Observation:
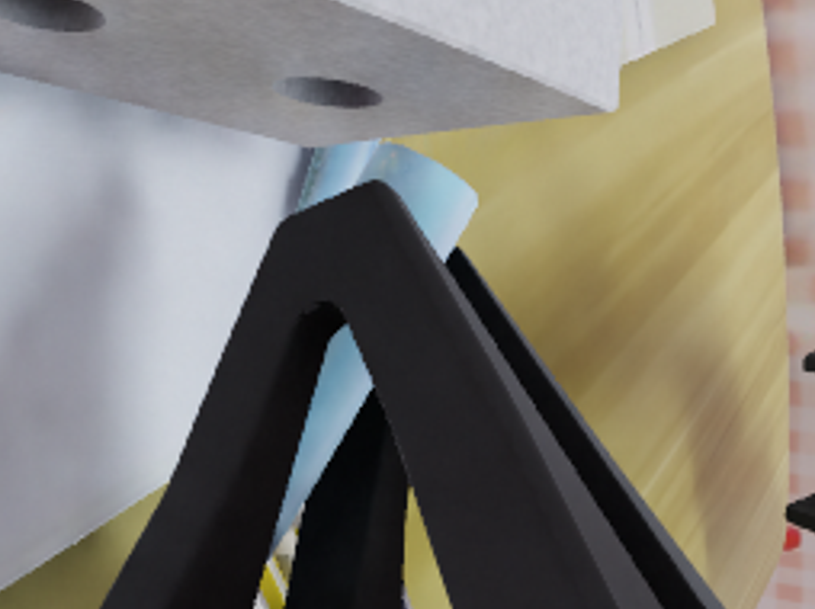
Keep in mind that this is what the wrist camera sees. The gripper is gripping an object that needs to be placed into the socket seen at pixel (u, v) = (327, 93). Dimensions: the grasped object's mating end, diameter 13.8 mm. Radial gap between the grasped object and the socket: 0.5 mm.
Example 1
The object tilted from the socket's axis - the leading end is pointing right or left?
right
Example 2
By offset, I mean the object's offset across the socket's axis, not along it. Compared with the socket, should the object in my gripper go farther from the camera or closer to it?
It should go farther from the camera.
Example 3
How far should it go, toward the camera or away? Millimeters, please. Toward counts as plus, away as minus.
-9.0 mm
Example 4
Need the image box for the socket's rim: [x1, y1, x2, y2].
[271, 77, 383, 107]
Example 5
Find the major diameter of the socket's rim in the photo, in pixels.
113
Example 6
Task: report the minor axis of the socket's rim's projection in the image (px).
27
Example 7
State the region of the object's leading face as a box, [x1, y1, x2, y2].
[379, 140, 479, 202]
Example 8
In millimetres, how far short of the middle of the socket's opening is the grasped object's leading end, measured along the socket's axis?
10.3 mm
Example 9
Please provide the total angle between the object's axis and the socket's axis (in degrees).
24
